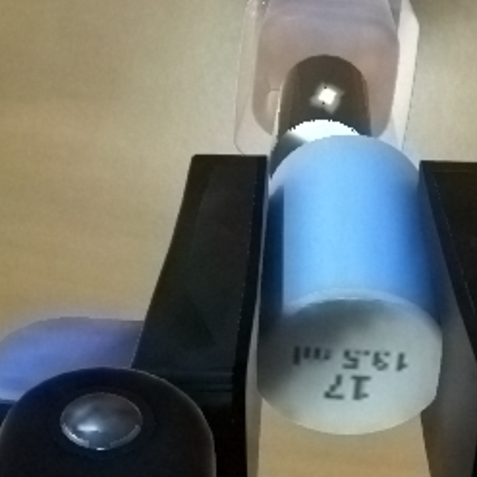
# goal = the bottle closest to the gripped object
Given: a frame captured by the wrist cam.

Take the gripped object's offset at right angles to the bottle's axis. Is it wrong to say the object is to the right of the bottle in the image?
No

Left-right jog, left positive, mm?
2.8 mm

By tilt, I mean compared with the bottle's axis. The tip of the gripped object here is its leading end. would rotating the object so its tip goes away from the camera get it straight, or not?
yes

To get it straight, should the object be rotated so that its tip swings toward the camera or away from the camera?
Away from the camera

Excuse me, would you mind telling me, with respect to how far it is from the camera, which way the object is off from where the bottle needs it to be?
Too near the camera

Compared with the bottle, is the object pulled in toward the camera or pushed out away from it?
Pulled in

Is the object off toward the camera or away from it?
toward
